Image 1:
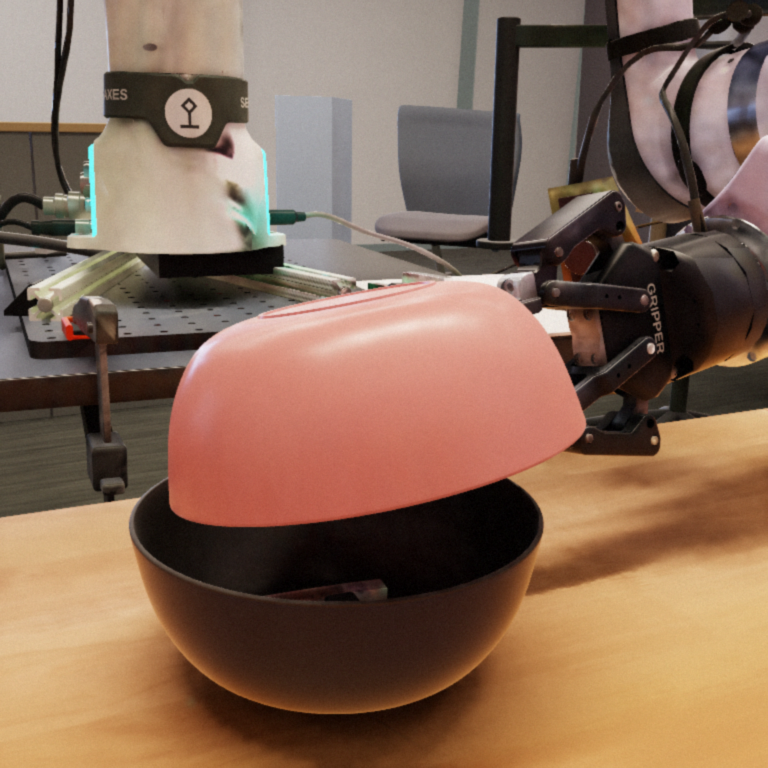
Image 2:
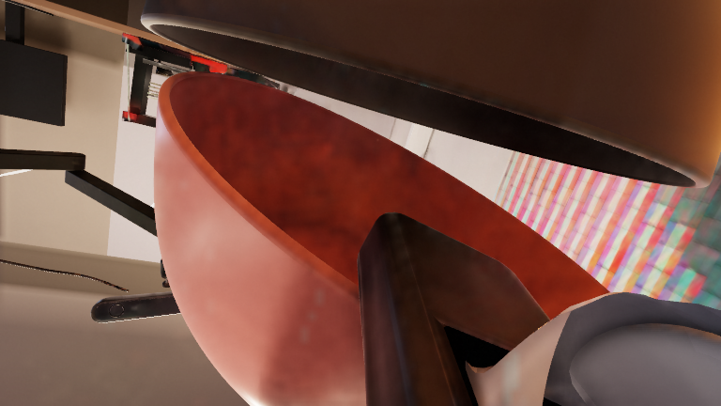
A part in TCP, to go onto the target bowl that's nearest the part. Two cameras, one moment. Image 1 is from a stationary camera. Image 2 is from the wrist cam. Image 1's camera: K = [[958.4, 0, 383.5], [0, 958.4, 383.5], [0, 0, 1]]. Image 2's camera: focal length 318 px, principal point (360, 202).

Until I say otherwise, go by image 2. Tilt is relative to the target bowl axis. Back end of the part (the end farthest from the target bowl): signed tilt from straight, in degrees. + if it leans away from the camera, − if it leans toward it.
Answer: 3°
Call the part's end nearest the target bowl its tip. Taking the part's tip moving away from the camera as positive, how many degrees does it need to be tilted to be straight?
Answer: 3°
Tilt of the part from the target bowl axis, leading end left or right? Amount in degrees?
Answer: 13° right
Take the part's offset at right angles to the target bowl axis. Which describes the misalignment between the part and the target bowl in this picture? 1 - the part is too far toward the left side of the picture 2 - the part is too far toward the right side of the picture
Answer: 2
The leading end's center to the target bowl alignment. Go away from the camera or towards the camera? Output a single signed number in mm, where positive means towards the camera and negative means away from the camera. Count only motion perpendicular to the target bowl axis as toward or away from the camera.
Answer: -8.9
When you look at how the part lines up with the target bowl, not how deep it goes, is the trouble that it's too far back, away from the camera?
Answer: No
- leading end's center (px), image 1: (377, 455)
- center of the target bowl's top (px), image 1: (338, 506)
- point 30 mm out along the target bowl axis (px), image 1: (338, 438)
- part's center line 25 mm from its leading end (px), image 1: (366, 396)
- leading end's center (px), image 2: (421, 184)
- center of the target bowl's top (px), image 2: (406, 113)
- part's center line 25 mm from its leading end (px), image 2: (388, 237)
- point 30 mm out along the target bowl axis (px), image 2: (384, 186)
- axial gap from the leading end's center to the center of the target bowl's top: 23.4 mm
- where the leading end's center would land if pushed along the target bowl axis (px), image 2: (442, 122)
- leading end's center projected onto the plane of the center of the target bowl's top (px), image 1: (376, 509)
